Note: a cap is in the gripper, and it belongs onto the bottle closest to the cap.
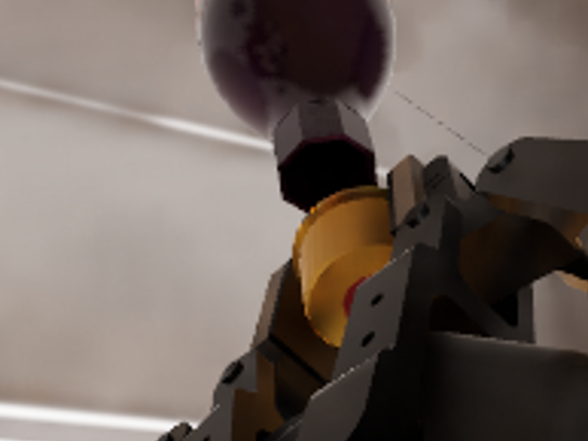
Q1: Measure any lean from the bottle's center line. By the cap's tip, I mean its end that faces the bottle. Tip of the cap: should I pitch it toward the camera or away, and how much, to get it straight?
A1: Toward, 9.0°
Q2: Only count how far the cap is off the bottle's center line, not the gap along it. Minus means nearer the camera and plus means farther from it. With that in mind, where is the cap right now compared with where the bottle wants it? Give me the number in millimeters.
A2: +2.6 mm
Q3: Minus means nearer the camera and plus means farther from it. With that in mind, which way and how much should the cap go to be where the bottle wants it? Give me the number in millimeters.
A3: -2.6 mm
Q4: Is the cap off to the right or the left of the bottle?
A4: It's off to the right.
